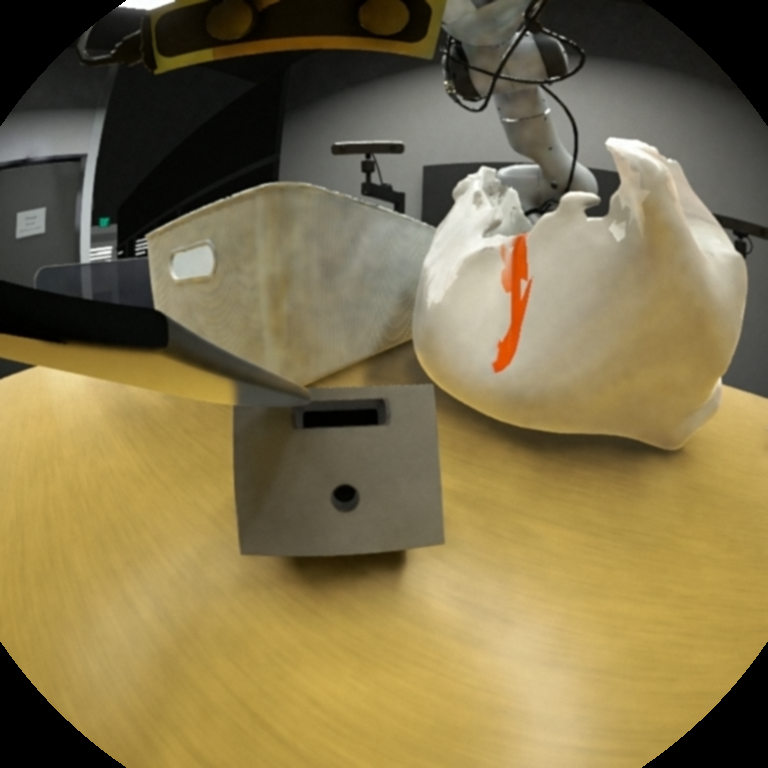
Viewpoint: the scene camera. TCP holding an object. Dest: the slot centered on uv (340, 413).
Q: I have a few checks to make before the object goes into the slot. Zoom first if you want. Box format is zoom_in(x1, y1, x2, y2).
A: zoom_in(160, 200, 490, 530)
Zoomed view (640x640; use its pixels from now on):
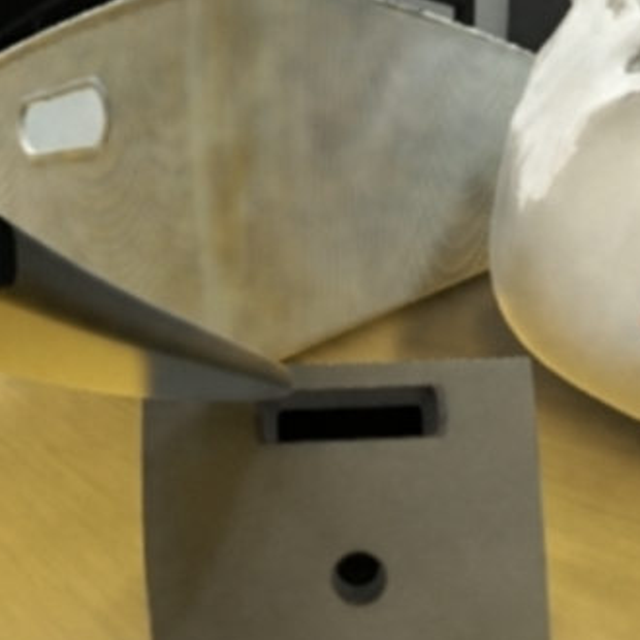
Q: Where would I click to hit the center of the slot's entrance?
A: (350, 413)
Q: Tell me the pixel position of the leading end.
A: (234, 393)
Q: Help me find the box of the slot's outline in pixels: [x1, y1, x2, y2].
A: [262, 384, 440, 442]
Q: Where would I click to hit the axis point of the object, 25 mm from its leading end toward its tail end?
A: (187, 380)
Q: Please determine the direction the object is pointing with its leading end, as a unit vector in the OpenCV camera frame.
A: [-0.13, 0.11, 0.99]
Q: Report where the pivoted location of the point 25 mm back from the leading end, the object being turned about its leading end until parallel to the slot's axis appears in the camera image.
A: (190, 348)
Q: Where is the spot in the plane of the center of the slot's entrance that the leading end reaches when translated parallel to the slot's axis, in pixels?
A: (236, 395)
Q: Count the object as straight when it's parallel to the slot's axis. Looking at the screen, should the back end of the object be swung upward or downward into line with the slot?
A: upward
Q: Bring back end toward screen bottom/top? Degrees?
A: Toward screen top, 7°
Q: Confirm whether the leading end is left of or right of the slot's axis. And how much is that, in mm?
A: 16.0 mm left
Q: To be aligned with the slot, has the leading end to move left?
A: No
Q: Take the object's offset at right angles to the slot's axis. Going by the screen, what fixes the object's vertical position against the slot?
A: Bring it lower
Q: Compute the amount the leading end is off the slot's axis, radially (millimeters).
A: 16.1
